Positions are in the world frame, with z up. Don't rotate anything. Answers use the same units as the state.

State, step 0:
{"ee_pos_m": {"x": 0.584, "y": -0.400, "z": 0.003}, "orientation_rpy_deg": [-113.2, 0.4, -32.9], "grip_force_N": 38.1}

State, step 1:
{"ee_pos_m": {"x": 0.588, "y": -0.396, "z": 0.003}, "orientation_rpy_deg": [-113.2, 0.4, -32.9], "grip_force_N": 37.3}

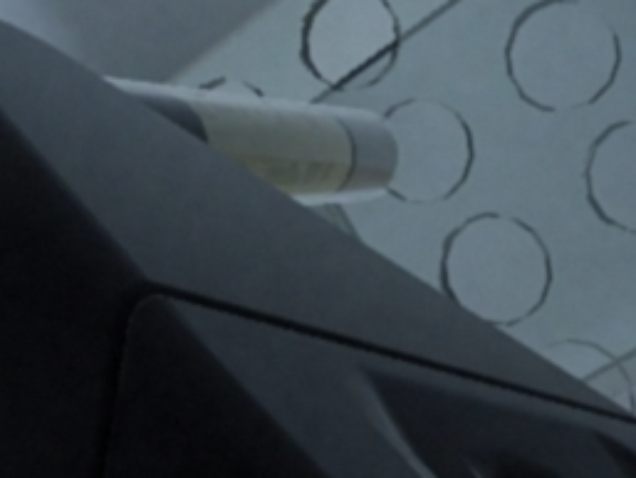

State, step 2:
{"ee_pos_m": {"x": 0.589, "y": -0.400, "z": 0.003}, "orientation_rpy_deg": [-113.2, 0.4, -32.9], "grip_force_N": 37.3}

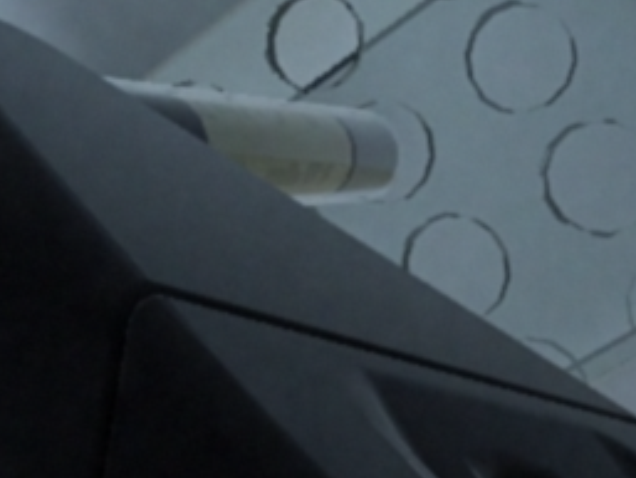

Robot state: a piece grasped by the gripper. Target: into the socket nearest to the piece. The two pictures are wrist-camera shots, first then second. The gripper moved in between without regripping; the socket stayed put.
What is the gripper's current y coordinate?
-0.400 m
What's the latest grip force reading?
37.3 N
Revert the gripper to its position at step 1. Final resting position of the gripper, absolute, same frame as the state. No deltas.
{"x": 0.588, "y": -0.396, "z": 0.003}
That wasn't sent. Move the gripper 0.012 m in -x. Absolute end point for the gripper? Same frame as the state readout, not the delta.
{"x": 0.577, "y": -0.400, "z": 0.003}
